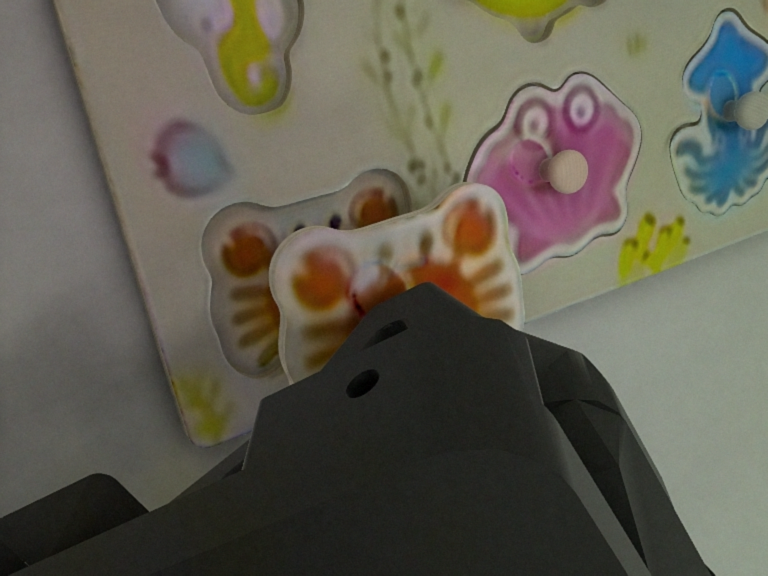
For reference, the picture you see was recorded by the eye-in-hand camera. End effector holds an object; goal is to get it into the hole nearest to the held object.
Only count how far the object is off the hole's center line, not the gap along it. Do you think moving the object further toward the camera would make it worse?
No
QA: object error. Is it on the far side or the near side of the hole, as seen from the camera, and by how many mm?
Far side, 4.4 mm
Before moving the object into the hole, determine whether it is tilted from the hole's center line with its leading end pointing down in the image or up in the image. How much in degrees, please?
Up, 1°
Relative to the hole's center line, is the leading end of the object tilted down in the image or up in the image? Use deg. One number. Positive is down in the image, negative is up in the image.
-1
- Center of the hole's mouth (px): [322, 271]
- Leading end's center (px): [401, 300]
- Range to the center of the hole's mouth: 19.1 cm
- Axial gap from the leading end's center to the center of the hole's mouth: 32.1 mm
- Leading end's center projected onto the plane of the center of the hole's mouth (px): [338, 273]
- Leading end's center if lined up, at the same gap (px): [383, 297]
